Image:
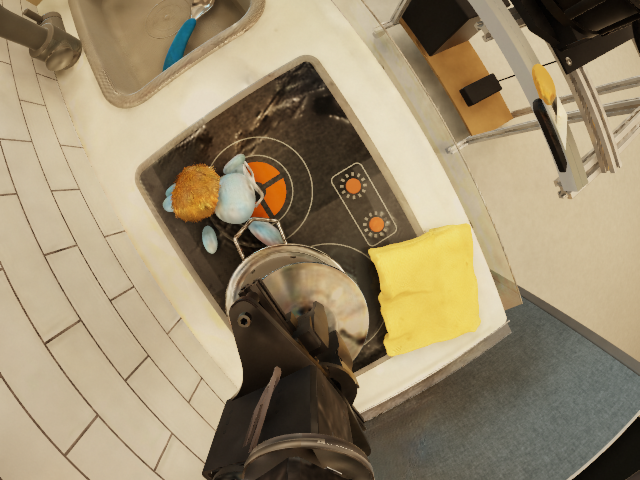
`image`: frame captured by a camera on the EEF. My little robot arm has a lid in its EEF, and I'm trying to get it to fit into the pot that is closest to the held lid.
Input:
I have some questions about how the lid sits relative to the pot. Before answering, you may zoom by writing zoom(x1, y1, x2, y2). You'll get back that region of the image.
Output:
zoom(210, 150, 460, 400)
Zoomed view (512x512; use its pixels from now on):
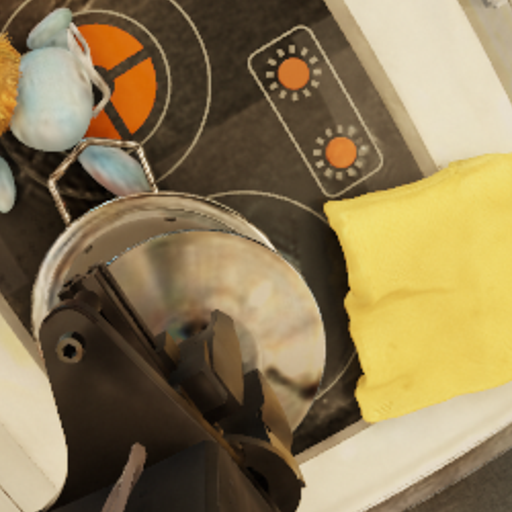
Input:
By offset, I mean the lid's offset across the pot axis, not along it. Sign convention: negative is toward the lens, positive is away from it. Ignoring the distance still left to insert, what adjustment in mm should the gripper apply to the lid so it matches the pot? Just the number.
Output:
8.2
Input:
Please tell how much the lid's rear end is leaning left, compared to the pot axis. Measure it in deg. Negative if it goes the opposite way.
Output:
-10
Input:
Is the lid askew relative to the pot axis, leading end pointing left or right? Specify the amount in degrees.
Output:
10° left
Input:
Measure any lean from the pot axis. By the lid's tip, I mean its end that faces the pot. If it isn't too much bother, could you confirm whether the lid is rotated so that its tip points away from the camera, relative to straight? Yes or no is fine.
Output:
Yes
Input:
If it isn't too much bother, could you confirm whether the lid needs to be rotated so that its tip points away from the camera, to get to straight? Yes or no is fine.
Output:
No
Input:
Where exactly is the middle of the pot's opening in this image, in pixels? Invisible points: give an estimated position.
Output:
[163, 326]
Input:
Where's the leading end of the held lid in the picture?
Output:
[197, 363]
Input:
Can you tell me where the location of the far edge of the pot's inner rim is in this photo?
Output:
[158, 426]
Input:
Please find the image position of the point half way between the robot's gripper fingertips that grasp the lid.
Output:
[204, 366]
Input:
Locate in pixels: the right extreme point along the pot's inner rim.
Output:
[280, 333]
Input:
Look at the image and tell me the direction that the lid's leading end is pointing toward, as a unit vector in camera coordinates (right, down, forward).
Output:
[-0.23, -0.06, 0.97]
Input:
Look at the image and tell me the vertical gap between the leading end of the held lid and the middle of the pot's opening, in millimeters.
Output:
46.9
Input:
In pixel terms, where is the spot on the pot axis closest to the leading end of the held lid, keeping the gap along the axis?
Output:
[156, 383]
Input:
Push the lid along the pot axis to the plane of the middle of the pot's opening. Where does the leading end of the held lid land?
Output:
[197, 308]
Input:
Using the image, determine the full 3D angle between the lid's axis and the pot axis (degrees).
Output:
13
